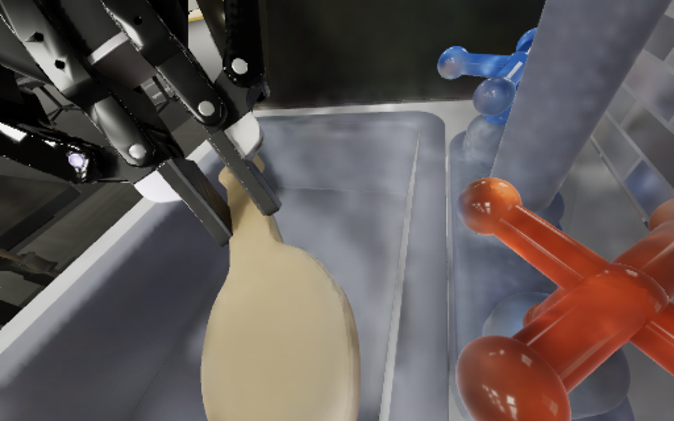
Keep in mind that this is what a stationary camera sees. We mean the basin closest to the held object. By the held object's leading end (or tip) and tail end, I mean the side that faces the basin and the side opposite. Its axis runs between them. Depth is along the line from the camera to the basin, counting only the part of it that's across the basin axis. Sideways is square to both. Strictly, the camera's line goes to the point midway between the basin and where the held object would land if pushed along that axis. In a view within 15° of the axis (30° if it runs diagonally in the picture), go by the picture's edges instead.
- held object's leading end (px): x=256, y=240
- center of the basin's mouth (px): x=265, y=225
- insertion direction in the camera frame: [0.17, 0.68, 0.71]
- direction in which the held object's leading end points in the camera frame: [0.41, 0.67, 0.62]
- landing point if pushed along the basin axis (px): x=270, y=261
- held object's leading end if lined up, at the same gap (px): x=252, y=203
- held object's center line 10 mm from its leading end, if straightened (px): x=246, y=225
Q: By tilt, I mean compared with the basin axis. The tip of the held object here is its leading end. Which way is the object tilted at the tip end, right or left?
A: Right
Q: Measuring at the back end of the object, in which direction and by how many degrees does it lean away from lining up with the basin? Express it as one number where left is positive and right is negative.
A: +10°
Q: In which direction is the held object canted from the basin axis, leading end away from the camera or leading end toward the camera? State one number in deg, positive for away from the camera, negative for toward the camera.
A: -11
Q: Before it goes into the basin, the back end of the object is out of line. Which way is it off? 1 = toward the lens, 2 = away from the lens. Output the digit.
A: 2
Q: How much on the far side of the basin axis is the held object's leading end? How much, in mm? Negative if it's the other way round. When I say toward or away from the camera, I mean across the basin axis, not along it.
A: -24
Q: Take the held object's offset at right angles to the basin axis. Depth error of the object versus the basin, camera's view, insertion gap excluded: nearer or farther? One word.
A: nearer
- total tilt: 14°
